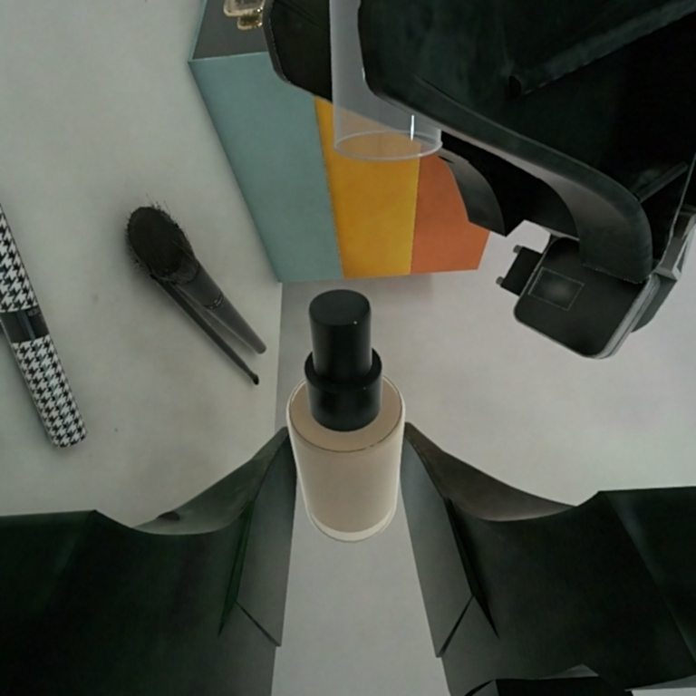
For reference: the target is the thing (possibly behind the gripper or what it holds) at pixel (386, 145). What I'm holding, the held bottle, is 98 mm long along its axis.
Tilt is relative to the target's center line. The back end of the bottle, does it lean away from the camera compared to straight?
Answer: Yes

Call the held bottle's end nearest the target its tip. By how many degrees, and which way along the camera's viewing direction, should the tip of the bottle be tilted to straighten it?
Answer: 2° away from the camera

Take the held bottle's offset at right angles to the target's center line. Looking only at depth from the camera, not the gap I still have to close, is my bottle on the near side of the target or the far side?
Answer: It's on the near side.

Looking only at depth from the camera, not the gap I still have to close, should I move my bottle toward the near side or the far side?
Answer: Toward the far side.

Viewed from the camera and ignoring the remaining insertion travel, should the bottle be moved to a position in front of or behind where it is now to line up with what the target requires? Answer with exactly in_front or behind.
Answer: behind

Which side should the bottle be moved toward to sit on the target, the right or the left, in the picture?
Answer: right

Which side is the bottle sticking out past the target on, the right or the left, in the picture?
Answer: left

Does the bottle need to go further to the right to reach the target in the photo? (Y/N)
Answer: Y
